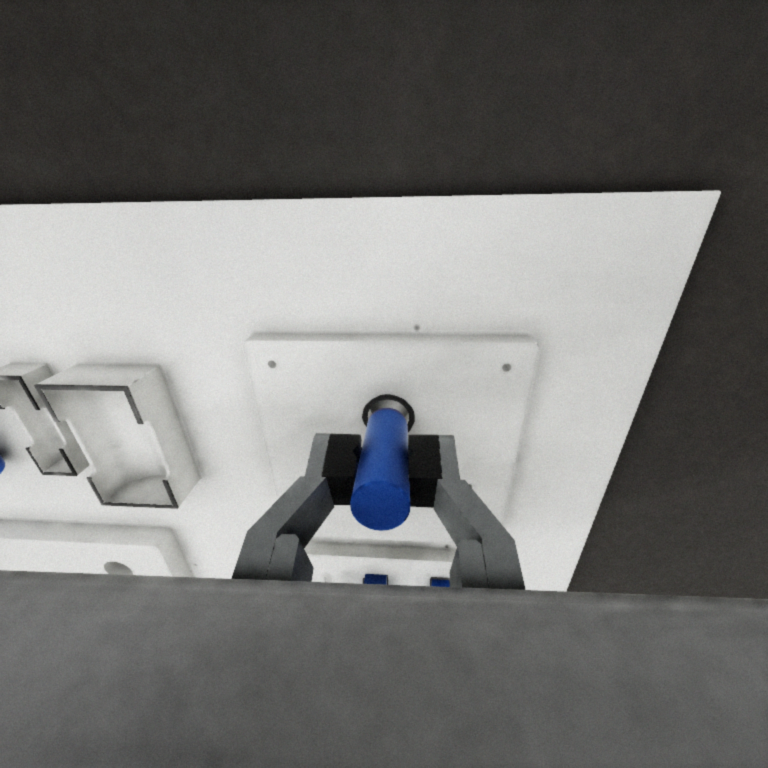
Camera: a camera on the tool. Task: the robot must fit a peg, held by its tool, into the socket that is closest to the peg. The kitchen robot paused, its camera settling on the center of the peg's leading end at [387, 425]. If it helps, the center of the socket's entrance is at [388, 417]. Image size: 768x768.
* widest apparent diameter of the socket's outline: 41 px
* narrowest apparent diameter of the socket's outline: 34 px
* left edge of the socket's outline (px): [367, 415]
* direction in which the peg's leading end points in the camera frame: [0.05, -0.33, 0.94]
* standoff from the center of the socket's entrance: 6.0 mm
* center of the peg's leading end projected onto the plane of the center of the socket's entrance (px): [388, 417]

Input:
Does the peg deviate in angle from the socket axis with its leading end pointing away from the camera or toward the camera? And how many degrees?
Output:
away, 9 deg

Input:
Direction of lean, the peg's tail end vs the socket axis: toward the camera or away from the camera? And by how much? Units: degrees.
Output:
toward, 9 deg
